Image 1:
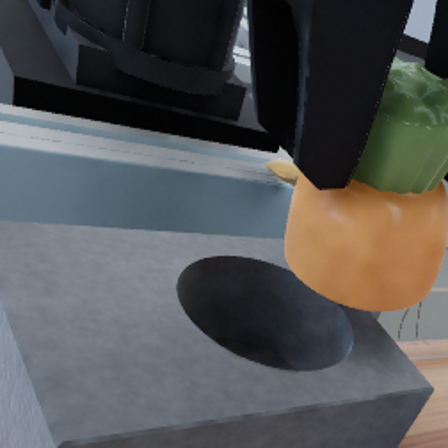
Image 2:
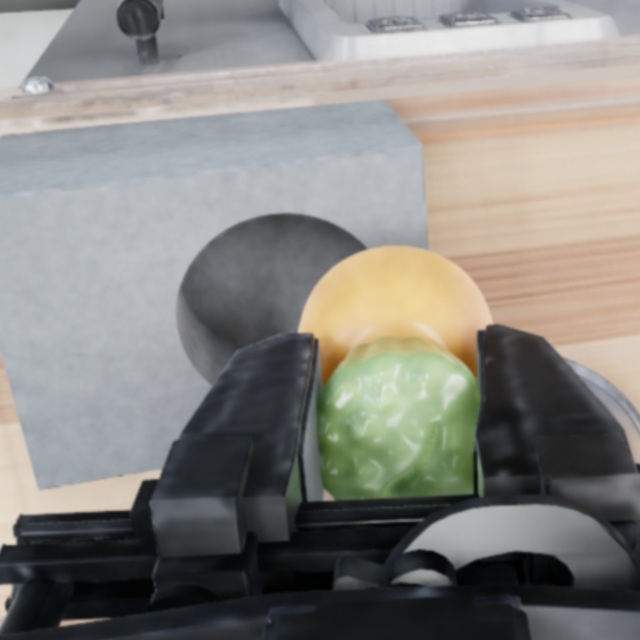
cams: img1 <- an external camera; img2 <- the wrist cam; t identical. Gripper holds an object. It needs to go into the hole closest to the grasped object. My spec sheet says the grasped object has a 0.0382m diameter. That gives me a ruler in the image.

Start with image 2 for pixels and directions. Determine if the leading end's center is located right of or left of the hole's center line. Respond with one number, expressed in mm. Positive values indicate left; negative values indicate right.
-20.0
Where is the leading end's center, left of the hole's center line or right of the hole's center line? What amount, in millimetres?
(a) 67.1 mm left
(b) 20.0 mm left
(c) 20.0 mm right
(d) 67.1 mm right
c
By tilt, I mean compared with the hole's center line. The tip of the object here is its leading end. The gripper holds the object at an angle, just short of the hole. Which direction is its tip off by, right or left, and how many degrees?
Right, 10 degrees
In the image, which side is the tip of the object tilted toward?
Right
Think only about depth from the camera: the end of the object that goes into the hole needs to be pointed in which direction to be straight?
Toward the camera
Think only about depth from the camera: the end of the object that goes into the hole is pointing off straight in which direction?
Away from the camera
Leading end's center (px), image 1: (359,266)
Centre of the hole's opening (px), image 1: (269,309)
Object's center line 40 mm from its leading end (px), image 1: (403,96)
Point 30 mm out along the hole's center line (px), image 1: (311,194)
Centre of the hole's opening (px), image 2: (284,314)
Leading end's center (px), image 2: (396,332)
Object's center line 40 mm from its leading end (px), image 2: (397,441)
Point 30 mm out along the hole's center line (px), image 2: (300,384)
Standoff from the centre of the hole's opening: 13.5 mm
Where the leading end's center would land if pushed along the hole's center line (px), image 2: (383,304)
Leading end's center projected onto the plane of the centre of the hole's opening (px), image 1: (339,310)
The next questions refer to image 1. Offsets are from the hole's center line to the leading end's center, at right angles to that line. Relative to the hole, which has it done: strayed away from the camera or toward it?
away
